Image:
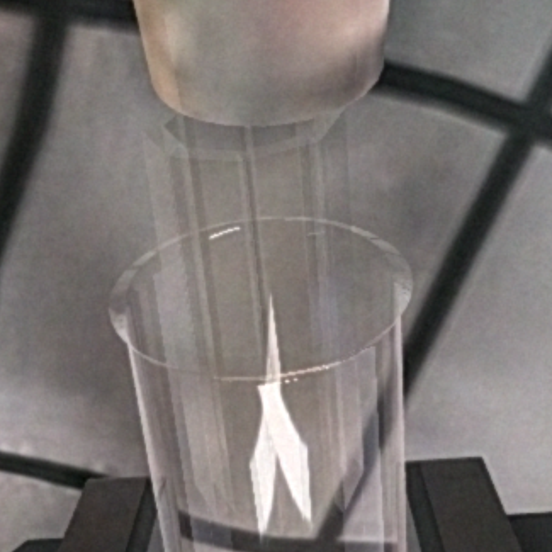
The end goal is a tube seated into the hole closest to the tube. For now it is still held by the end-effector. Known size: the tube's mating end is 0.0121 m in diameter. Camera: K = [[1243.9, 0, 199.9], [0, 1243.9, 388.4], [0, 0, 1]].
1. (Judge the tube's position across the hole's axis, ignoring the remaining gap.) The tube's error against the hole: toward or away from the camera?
Toward

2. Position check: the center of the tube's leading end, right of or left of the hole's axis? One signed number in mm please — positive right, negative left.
-1.8

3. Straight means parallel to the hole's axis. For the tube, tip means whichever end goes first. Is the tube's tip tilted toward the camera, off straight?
No.

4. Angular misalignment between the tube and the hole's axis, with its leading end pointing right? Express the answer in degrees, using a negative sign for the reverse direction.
-1
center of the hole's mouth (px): (266, 73)
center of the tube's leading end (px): (242, 118)
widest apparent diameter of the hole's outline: 205 px
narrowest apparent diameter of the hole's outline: 91 px
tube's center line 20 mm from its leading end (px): (268, 377)
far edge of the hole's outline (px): (262, 29)
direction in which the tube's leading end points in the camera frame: [-0.11, -0.81, -0.57]
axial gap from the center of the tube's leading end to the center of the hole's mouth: 1.4 mm
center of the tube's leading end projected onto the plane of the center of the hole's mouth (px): (240, 98)
